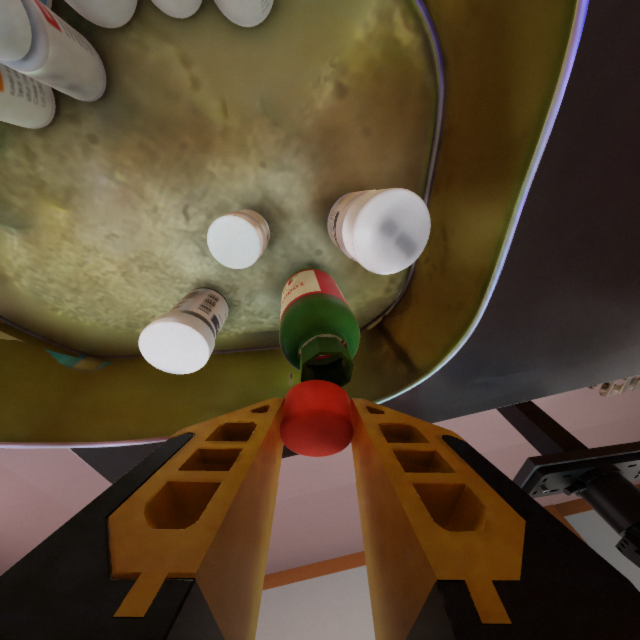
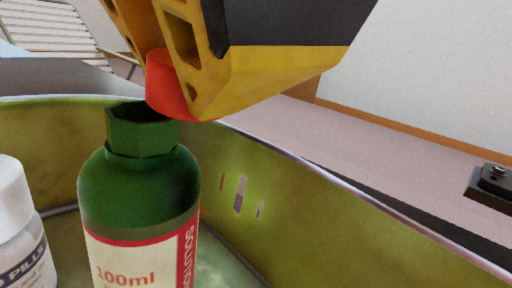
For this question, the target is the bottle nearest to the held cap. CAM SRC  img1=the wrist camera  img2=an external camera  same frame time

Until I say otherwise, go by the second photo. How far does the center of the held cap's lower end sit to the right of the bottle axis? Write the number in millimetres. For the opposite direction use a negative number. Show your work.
Leading end at (188, 103), bottle at (143, 110)
Gap along the axis ≈ 2.6 mm
Pushed straight on, it lands at (188, 110)
Its miss has a component of 44.8 px right
Scale that way ≈ 3.2 px/mm
Offset = 44.8 / 3.2 = 14.0 mm
Answer: 14.0

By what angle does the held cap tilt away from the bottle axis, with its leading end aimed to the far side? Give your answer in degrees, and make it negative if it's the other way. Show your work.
If it were straight, the held cap would be seen about 72° from end-on
It's seen about 66° from end-on
Its tail end leans 72 - 66 = 6° to the near side, so its leading end points to the far side
Answer: 6

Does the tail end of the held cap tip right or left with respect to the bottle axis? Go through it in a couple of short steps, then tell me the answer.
Leading end at (188, 103)
10 mm back along its center line: (192, 74)
If it were straight, that would be at (189, 73)
The difference has a component of 2.1 px right
At about 3.21 px/mm, that's 2.1 / 3.21 = 0.7 mm
Its tail end leans asin(0.7 / 10) = 4° that way, so its leading end points left
Answer: right

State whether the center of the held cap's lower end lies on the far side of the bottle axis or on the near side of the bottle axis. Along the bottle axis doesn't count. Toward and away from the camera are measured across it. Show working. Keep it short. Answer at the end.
The second photo: leading end at (188, 103), bottle at (143, 110)
The first photo: leading end at (316, 403), bottle at (326, 373)
Let g be the gap along the axis, d the offset away from the second photo's camera, and s the offset to the right in the second photo
s ≈ 14.0 mm
In the second photo it looks 2.8 mm out along the axis: 0.94 g + 0.34 d - 0.03 s = 2.8
In the first photo it looks -6.7 mm across the axis (right is positive): 0.8 d - 0.6 s = -6.7
Solving: g = 2.7 mm, d = 2.1 mm
Answer: far side
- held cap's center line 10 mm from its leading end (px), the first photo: (316, 424)
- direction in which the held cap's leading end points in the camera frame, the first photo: [0.00, -0.48, 0.88]
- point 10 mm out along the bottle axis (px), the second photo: (142, 79)
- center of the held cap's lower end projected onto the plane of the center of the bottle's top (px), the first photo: (316, 398)
